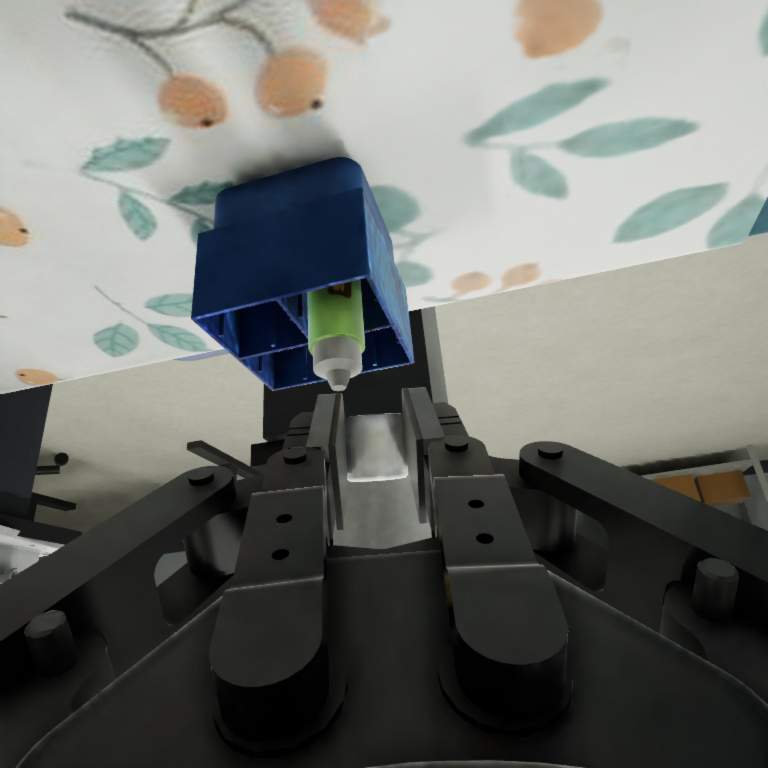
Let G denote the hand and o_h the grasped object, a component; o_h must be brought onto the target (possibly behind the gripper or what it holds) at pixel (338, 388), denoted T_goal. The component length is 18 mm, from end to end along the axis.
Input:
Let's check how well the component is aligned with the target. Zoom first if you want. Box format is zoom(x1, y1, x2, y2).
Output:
zoom(280, 360, 430, 510)
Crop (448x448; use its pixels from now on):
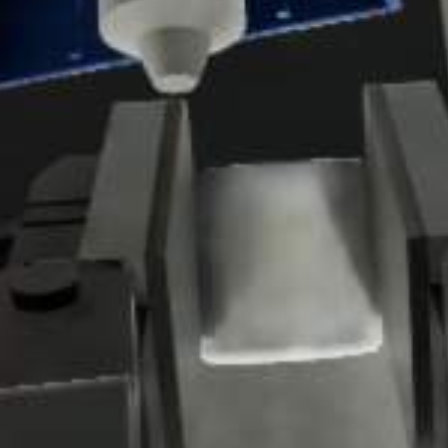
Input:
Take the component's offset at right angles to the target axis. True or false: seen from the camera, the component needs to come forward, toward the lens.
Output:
False
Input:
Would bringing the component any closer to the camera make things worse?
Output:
Yes
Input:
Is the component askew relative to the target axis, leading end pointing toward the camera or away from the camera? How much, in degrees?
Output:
Toward, 18.3 degrees
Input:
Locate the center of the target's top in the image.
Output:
(175, 83)
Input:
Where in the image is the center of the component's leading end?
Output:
(278, 167)
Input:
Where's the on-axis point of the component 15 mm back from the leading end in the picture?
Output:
(289, 321)
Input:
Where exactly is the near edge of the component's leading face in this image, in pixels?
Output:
(281, 161)
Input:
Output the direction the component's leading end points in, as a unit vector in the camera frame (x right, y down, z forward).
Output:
[-0.07, -0.99, 0.12]
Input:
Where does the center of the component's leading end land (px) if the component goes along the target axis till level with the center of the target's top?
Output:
(270, 67)
